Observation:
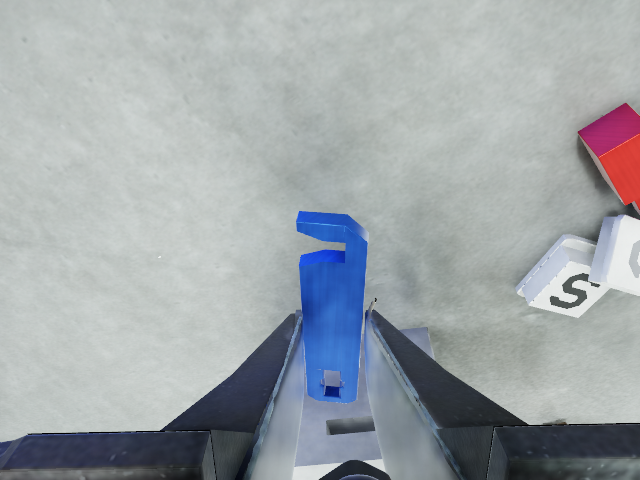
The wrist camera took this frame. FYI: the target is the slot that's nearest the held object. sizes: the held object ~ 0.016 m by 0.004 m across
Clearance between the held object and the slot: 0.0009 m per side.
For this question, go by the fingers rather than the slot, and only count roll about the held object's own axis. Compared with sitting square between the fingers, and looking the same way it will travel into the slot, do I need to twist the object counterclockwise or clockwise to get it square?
counterclockwise
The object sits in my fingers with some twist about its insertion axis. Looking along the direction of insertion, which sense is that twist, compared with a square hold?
Clockwise
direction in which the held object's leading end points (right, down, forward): [0.02, 0.72, 0.69]
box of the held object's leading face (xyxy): [311, 389, 352, 404]
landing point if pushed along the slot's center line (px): (339, 426)
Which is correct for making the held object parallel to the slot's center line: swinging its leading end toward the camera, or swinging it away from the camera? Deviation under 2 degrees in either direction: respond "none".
toward
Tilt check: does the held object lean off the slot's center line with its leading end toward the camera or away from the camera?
away
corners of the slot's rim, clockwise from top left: (325, 420), (375, 415), (377, 430), (326, 435)
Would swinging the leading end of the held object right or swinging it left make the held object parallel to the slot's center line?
right
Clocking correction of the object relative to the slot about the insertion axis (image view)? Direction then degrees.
CCW 9 deg
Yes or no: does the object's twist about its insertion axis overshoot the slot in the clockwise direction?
Yes
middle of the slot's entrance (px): (351, 425)
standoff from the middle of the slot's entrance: 19.4 mm
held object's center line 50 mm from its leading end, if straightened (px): (309, 293)
